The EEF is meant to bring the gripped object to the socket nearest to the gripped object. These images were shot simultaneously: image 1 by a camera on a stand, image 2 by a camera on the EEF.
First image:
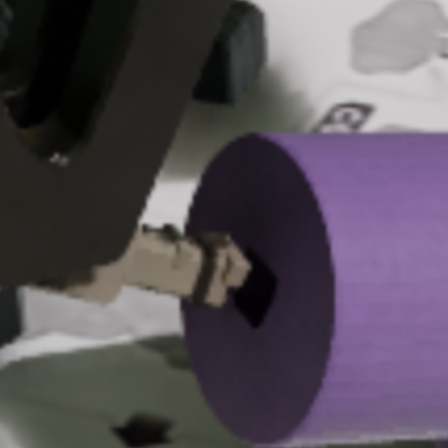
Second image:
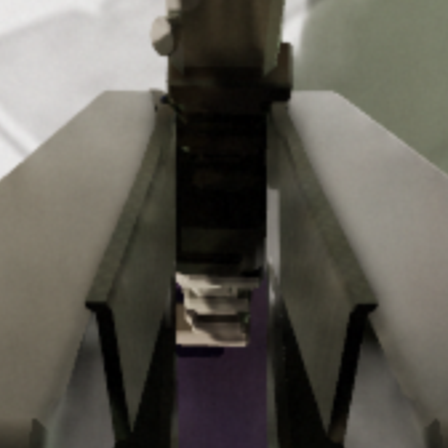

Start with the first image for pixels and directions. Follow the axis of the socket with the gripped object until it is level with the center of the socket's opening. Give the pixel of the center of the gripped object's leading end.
(244, 275)

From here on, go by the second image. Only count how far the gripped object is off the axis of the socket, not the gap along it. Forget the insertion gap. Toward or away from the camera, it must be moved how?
Away from the camera

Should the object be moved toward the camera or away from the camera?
away from the camera

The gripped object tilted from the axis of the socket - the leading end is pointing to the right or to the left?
left

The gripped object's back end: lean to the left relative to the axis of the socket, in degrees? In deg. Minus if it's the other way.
-2

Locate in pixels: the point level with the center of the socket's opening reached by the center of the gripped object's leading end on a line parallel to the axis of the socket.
(213, 325)

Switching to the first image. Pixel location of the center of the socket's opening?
(254, 290)

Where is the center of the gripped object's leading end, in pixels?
(227, 276)

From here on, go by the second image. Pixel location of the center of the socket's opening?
(183, 322)

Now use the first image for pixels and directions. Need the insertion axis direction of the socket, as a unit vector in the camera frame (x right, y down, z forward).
[0.83, -0.05, 0.56]

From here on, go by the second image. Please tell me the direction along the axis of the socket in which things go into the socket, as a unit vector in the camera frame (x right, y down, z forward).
[0.07, 0.65, 0.76]

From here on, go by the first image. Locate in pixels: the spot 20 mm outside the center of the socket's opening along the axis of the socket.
(79, 297)

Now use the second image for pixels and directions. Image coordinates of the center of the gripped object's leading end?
(212, 310)

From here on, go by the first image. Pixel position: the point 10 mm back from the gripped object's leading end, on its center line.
(145, 256)

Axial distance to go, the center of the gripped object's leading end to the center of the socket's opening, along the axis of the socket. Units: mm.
2.1 mm

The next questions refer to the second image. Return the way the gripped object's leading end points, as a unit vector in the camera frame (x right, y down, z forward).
[0.01, 0.46, 0.89]

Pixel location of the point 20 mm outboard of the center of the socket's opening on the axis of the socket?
(166, 162)

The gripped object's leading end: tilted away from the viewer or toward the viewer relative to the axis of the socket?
away

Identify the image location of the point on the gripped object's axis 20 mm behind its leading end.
(214, 197)
